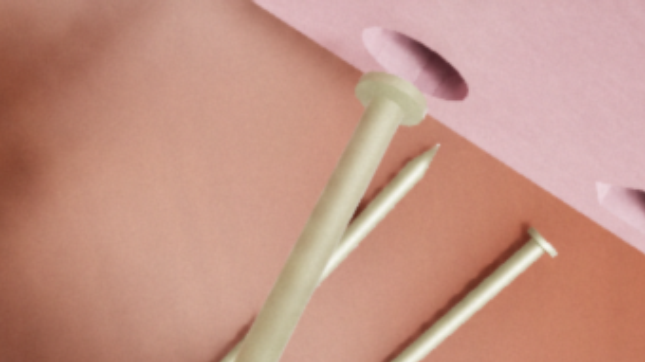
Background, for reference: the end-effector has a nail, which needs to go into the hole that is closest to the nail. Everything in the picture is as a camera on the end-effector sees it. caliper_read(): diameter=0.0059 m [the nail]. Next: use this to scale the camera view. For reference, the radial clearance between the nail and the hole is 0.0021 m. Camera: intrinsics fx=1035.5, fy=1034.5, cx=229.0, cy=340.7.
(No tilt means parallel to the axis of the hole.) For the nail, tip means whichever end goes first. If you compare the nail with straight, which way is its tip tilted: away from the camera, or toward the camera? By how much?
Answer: Away from the camera, 10 degrees
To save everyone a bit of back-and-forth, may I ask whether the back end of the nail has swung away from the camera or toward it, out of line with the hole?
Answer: Toward
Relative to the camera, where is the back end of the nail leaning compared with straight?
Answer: Toward the camera
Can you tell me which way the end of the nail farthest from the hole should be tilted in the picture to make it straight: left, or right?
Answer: Left
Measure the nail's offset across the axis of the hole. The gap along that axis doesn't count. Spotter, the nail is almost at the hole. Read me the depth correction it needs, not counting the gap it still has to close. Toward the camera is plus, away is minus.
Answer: -1.9 mm
